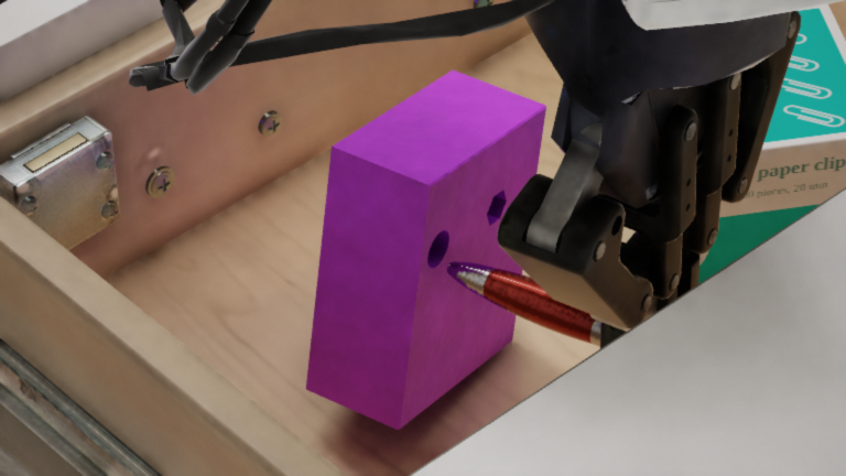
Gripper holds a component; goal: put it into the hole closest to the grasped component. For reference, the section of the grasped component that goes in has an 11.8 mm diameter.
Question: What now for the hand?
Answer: Move the component 3.8 mm toward the top of the picture and 2.7 mm toward the viewer. Then push it straight in.
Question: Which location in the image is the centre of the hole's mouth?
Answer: (438, 249)
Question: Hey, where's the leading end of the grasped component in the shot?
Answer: (449, 267)
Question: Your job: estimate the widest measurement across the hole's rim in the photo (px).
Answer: 40 px
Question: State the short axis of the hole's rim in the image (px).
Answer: 16 px
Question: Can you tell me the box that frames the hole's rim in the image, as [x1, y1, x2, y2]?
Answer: [427, 230, 449, 268]
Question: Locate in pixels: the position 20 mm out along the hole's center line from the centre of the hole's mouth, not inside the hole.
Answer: (493, 272)
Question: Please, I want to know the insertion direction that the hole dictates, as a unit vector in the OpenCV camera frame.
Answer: [-0.84, -0.34, 0.42]
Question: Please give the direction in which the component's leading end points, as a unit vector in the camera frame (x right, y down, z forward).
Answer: [-0.84, -0.33, 0.43]
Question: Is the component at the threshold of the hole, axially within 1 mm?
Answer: no
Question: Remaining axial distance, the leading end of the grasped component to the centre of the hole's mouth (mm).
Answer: 4.5 mm
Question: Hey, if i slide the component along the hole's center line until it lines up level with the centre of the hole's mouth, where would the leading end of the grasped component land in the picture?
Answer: (437, 262)
